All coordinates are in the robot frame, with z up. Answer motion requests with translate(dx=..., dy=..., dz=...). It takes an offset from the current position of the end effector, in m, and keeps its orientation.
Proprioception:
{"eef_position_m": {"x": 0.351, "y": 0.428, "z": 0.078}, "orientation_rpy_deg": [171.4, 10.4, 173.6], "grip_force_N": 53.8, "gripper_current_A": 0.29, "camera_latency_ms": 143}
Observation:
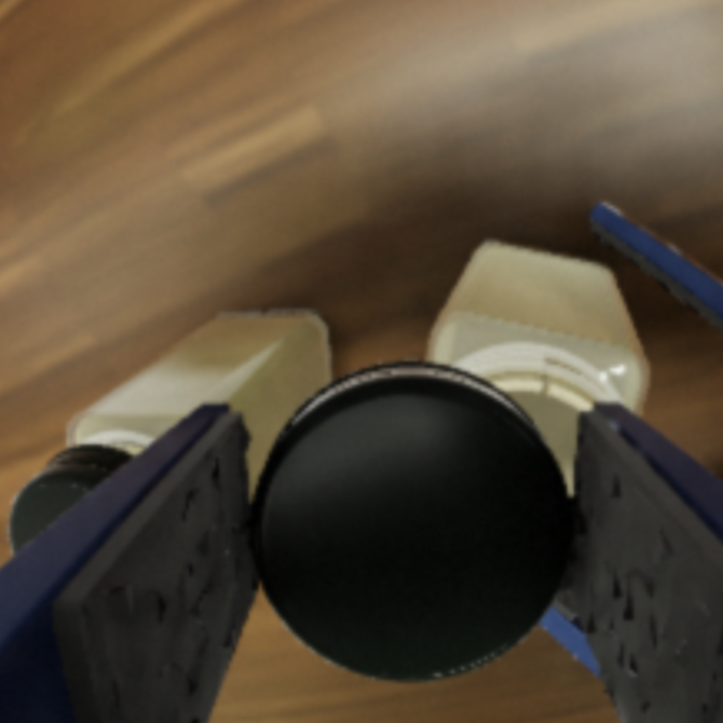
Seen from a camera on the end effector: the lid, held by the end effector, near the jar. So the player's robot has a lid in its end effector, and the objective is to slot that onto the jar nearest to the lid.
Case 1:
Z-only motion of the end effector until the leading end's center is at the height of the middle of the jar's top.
translate(dx=0.000, dy=0.000, dz=-0.017)
